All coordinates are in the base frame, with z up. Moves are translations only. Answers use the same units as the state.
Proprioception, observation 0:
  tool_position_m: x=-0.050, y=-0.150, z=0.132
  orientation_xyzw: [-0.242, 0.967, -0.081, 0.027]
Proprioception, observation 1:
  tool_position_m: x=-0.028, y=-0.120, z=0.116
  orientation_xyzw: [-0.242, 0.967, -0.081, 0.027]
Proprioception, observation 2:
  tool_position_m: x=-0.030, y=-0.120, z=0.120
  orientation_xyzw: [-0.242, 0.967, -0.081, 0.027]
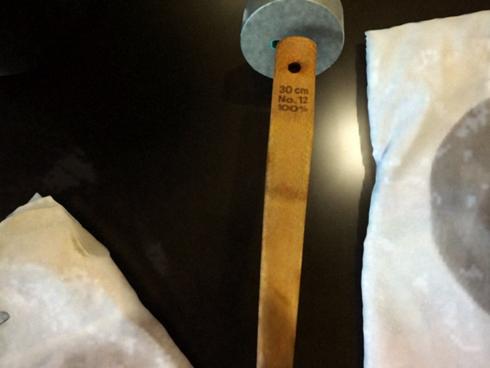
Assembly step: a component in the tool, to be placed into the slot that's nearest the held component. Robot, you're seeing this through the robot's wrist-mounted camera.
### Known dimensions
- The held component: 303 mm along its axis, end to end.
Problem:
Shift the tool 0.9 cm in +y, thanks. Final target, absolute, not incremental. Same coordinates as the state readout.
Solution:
x=-0.030, y=-0.111, z=0.120
